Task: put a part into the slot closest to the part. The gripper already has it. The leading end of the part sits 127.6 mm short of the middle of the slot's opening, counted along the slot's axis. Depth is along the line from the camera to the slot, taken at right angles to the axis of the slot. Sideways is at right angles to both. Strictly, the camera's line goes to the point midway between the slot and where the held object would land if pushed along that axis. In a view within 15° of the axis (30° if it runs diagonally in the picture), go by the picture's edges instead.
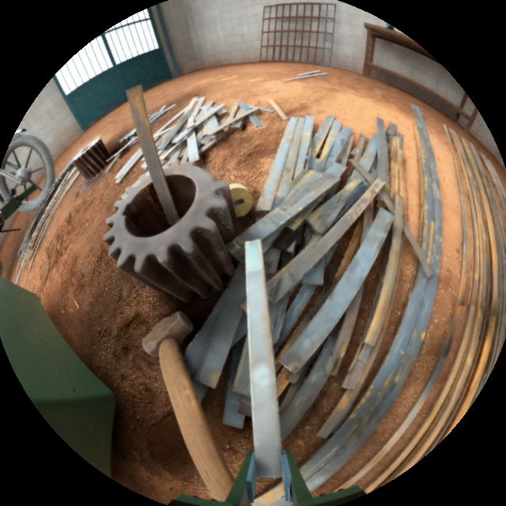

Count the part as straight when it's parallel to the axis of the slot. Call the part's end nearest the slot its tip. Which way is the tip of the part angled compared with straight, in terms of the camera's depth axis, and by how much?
Toward the camera, 9°

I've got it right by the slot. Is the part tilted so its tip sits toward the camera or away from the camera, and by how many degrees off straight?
Tip toward the camera, 9°

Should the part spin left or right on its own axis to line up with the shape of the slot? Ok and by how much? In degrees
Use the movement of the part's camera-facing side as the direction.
left, 5 degrees

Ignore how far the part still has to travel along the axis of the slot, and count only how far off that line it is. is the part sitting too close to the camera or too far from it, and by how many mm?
too far from the camera, 5 mm

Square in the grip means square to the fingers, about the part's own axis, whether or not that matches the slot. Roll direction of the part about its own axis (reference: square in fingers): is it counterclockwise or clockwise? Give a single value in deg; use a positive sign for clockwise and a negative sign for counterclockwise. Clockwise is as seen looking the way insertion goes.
-7

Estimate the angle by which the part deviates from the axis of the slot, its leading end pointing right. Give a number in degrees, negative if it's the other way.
13

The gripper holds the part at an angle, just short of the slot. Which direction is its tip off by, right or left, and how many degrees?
Right, 13 degrees

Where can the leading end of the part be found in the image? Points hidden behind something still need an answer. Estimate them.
(253, 241)

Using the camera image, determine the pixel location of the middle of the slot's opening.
(237, 202)

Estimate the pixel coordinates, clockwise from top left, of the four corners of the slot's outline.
(230, 203), (242, 198), (244, 202), (232, 207)

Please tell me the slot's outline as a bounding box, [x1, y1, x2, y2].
[230, 198, 244, 207]

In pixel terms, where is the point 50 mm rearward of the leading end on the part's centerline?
(255, 275)

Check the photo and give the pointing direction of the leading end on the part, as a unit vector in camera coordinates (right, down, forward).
[-0.05, -0.74, 0.67]

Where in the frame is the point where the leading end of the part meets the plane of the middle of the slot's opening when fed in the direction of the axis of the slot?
(237, 205)
